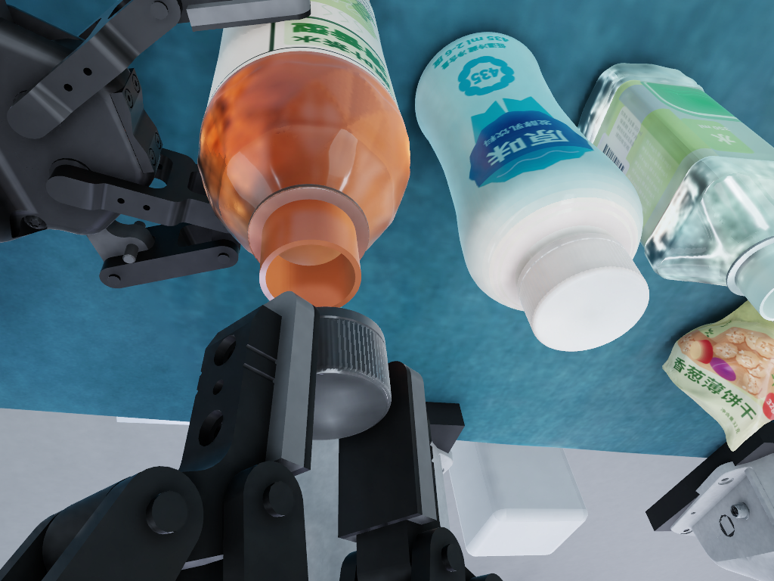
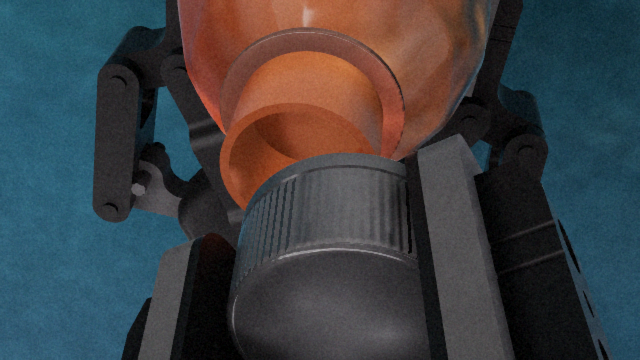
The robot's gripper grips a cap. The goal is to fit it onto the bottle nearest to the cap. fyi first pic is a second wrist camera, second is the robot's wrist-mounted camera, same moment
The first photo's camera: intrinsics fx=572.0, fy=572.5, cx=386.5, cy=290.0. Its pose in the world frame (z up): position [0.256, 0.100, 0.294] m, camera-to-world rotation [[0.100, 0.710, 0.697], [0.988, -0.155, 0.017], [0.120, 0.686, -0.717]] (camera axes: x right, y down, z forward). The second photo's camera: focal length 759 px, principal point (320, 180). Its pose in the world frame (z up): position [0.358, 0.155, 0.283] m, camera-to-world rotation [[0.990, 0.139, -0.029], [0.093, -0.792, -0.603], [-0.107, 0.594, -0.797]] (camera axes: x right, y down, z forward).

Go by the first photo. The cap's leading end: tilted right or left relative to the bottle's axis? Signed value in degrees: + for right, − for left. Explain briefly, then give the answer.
Leading end at (323, 347)
10 mm back along its center line: (324, 382)
If it were straight, that would be at (324, 380)
The difference has a component of 0.7 px left
At about 4.42 px/mm, that's 0.7 / 4.42 = 0.2 mm
Its rear end leans asin(0.2 / 10) = 1° that way, so its leading end points right
Answer: 1
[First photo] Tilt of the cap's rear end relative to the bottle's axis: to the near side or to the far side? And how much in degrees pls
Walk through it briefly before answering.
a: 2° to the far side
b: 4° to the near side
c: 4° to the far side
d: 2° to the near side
If it were straight, the cap would be seen about 49° from end-on
It's seen about 53° from end-on
Its rear end leans 53 - 49 = 4° to the far side, so its leading end points to the near side
Answer: c
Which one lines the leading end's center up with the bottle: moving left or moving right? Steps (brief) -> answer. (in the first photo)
Leading end at (323, 347), bottle at (310, 279)
Gap along the axis ≈ 14.6 mm
Pushed straight on, it lands at (320, 304)
Its miss has a component of 8.7 px right
Scale that way ≈ 3.99 px/mm
Offset = 8.7 / 3.99 = 2.2 mm
Answer: Left
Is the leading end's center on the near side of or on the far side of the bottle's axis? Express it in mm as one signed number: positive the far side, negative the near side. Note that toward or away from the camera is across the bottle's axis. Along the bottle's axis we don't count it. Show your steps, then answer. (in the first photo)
The first photo: leading end at (323, 347), bottle at (310, 279)
The second photo: leading end at (348, 237), bottle at (298, 172)
Let g be the gap along the axis, d the offset away from the first photo's camera, and s the offset to the right in the first photo
s ≈ 2.2 mm
In the first photo it looks 16.3 mm out along the axis: 0.67 g + 0.74 d - 0.01 s = 16.3
In the second photo it looks 8.8 mm across the axis (right is positive): 1.0 d + 0.06 s = 8.8
Solving: g = 14.8 mm, d = 8.7 mm
Answer: 8.7
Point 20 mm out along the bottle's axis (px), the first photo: (313, 340)
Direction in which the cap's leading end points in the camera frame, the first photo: [-0.10, -0.73, 0.67]
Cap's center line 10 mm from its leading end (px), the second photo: (347, 290)
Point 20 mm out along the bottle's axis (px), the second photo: (279, 259)
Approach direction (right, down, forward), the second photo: [0.11, -0.59, 0.80]
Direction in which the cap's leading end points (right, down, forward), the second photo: [0.05, -0.62, 0.78]
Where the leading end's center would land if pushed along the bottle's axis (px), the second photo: (356, 175)
